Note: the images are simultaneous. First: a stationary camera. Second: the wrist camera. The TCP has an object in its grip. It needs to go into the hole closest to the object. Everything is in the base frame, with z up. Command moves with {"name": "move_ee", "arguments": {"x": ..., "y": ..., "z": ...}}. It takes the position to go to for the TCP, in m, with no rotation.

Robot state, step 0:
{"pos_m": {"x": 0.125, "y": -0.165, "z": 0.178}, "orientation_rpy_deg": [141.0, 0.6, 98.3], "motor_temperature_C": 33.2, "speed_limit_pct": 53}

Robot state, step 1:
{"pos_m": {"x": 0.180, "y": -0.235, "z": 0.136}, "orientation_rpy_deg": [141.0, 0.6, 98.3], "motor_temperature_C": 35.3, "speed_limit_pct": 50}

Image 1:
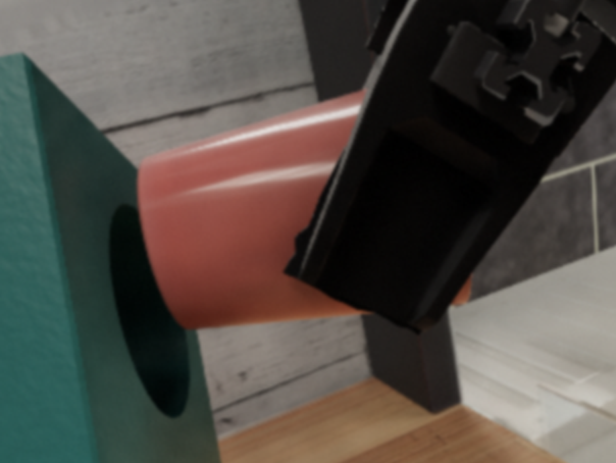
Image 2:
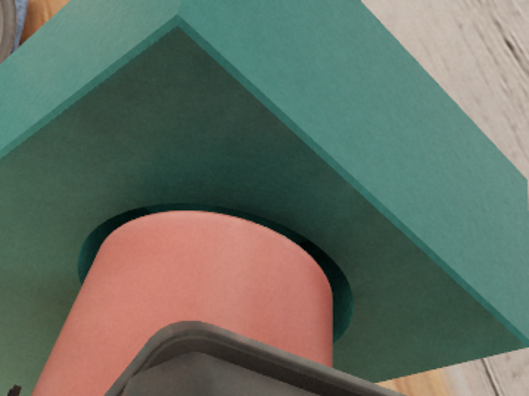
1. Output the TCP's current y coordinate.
-0.235

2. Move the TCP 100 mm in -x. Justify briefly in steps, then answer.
Now at {"x": 0.180, "y": -0.235, "z": 0.136}
Move by {"x": -0.100, "y": 0.000, "z": 0.000}
x: 0.180 - 0.100 = 0.080
y: -0.235 + 0.000 = -0.235
z: 0.136 + 0.000 = 0.136
=> {"name": "move_ee", "arguments": {"x": 0.080, "y": -0.235, "z": 0.136}}

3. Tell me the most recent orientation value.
[141.0, 0.6, 98.3]

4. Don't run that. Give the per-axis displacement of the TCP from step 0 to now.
{"x": 0.055, "y": -0.070, "z": -0.042}
